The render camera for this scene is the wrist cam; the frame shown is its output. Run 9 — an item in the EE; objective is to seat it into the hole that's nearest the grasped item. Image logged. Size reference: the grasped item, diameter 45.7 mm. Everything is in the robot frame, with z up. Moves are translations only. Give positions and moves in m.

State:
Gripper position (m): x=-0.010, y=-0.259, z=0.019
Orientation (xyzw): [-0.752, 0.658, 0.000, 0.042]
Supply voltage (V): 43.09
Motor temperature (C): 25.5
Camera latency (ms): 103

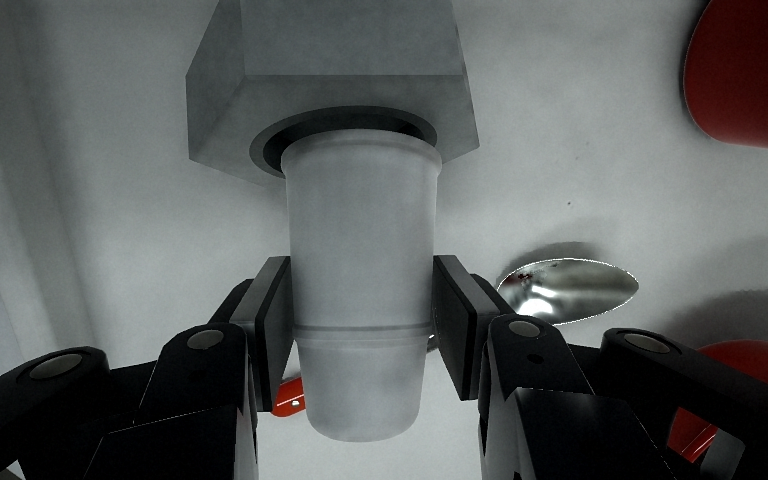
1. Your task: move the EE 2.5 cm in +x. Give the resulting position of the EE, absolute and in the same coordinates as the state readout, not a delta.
x=0.015, y=-0.259, z=0.019
